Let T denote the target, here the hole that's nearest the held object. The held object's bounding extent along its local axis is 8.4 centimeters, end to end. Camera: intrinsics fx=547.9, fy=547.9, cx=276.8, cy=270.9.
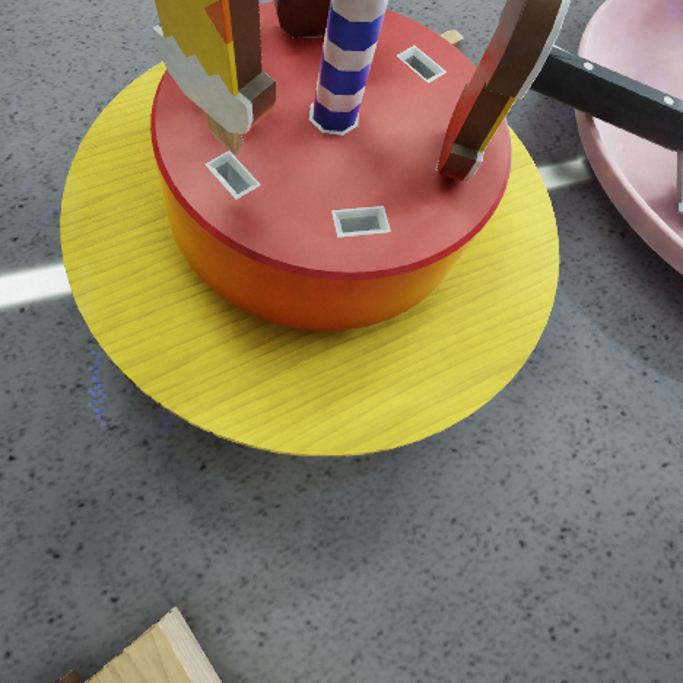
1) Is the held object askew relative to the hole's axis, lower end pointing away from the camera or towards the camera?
Away
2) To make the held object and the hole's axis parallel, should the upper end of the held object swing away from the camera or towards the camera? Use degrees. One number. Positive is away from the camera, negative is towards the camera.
6
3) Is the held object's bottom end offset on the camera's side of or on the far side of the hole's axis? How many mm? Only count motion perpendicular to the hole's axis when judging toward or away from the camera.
Camera's side, 2.5 mm
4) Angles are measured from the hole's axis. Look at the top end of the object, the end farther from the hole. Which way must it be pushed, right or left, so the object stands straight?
Right
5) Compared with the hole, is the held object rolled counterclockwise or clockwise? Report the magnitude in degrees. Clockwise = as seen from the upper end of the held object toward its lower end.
Counterclockwise, 7°
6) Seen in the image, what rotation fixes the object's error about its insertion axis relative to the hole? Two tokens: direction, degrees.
clockwise 7
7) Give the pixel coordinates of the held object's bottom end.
[227, 145]
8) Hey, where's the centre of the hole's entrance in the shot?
[232, 174]
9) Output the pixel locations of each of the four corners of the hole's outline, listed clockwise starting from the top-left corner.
[210, 165], [228, 155], [255, 184], [237, 194]
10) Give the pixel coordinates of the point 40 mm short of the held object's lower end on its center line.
[205, 12]
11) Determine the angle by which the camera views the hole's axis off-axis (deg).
37°
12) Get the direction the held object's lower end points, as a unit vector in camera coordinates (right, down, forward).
[0.00, 0.35, 0.94]
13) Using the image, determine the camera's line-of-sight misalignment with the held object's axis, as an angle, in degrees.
34°
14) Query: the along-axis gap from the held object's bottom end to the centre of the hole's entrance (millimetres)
15.0 mm
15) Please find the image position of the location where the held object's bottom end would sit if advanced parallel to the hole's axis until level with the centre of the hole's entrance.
[228, 182]
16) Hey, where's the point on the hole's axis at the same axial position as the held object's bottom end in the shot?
[232, 136]
